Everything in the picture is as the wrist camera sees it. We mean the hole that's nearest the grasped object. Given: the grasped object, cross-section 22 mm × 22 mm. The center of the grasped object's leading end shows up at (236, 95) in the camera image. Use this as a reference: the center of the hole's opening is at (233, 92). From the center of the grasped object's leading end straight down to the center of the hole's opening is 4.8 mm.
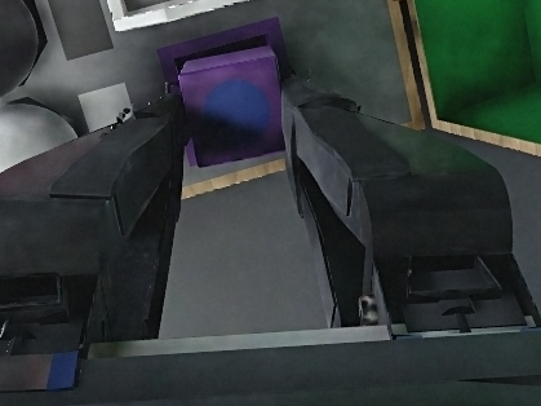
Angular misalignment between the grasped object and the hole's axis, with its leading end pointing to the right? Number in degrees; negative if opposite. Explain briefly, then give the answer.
Leading end at (236, 95)
20 mm back along its center line: (236, 111)
If it were straight, that would be at (245, 111)
The difference has a component of 8.9 px to the left
At about 4.42 px/mm, that's 8.9 / 4.42 = 2.0 mm
Its rear end leans asin(2.0 / 20) = 6° that way, so its leading end points to the right
Answer: 6
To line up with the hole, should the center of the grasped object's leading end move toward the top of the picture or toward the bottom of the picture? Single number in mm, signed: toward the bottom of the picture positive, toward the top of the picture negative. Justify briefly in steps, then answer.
Leading end at (236, 95), hole at (233, 92)
Gap along the axis ≈ 4.8 mm
Pushed straight in, it lands at (234, 92)
Its miss has a component of 0.5 px toward the top of the picture
Scale that way ≈ 3.81 px/mm
Offset = 0.5 / 3.81 = 0.1 mm
Answer: 0.1
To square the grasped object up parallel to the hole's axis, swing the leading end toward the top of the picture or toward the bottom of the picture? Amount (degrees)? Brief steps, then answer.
Leading end at (236, 95)
20 mm back along its center line: (236, 111)
If it were straight, that would be at (245, 111)
The difference has a component of 0.5 px toward the top of the picture
At about 4.36 px/mm, that's 0.5 / 4.36 = 0.1 mm
Its rear end leans asin(0.1 / 20) = 0° that way
Answer: 0°
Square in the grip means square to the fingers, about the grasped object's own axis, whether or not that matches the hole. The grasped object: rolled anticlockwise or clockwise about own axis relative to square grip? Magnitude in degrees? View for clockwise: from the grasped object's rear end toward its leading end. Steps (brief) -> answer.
Across its leading end, its midline runs from (193, 103) to (278, 87)
Square in the fingers, that would run from (192, 98) to (279, 93)
So it's rolled about 8° anticlockwise
Answer: anticlockwise, 8°
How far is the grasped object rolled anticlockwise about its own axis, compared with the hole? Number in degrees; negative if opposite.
-3
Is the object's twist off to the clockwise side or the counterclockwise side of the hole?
clockwise
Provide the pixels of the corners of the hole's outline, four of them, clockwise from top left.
(173, 58), (269, 33), (290, 125), (197, 150)
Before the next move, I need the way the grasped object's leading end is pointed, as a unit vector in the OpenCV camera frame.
[-0.04, -0.19, 0.98]
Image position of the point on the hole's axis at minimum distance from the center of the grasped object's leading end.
(235, 96)
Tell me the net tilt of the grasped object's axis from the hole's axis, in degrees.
6°
